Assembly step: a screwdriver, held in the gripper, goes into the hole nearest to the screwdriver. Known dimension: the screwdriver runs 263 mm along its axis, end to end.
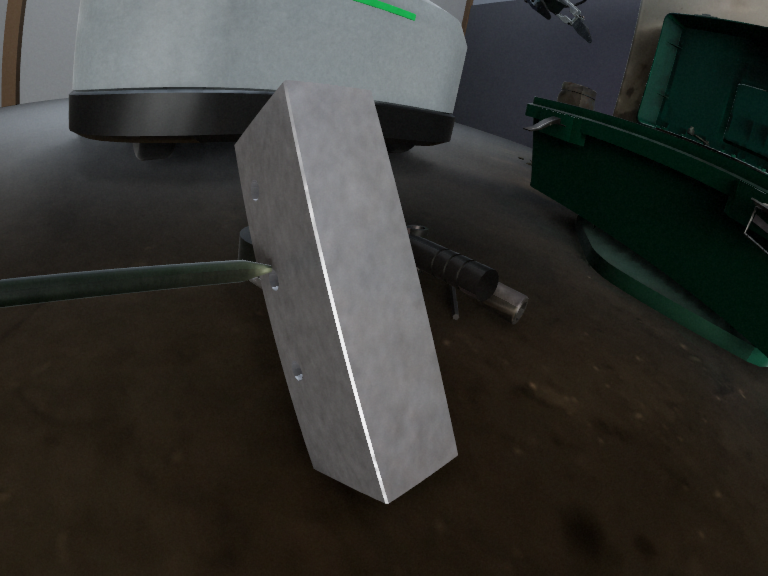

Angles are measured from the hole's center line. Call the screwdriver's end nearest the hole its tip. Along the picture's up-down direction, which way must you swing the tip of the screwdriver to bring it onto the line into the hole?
Upward
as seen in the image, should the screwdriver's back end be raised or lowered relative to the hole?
it should be lowered.
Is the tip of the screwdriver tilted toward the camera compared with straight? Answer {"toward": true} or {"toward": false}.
{"toward": false}
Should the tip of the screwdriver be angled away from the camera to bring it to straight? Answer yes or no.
no
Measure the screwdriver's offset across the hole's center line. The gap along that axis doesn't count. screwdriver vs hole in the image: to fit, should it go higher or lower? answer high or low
low
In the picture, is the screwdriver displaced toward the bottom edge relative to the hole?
No
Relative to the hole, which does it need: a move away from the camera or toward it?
away
